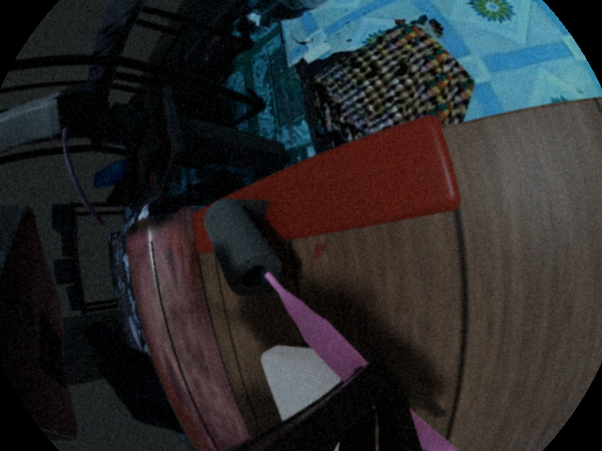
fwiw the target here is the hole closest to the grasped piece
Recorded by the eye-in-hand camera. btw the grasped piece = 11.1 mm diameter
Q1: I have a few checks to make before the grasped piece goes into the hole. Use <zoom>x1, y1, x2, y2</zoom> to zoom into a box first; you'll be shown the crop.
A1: <zoom>230, 210, 360, 340</zoom>
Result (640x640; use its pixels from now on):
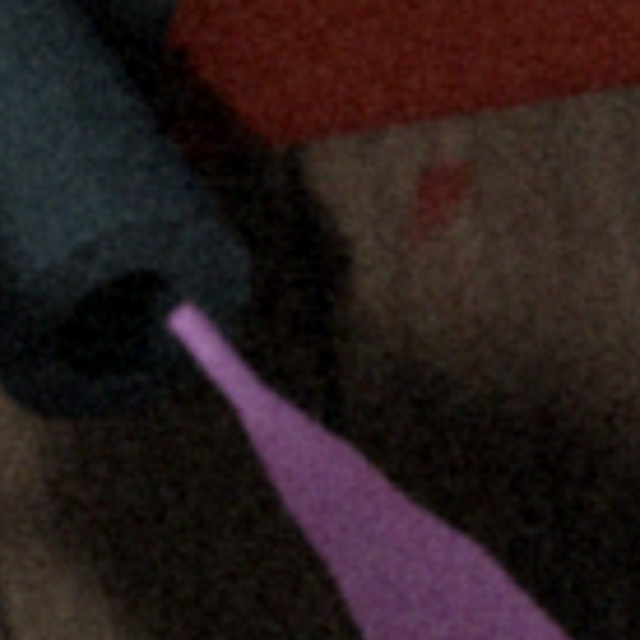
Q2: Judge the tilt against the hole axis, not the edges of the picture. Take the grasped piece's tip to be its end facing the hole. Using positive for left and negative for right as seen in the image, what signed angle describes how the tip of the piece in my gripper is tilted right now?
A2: 7.0°
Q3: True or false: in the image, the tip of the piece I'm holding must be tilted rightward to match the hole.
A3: True
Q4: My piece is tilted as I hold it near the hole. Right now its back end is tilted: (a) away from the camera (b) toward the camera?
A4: a
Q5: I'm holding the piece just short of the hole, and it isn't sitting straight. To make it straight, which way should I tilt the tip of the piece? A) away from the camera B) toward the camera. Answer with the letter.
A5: A
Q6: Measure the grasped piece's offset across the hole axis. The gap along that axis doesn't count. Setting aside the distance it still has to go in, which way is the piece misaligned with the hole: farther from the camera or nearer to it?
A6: Nearer
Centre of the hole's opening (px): (127, 326)
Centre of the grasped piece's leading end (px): (182, 314)
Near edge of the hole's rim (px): (100, 284)
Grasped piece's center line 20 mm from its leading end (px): (337, 499)
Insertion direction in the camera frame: [-0.52, -0.55, 0.66]
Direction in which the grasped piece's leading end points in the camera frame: [-0.64, -0.63, 0.44]
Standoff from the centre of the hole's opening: 4 mm
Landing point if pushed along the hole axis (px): (160, 280)
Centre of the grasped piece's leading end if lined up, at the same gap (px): (147, 361)
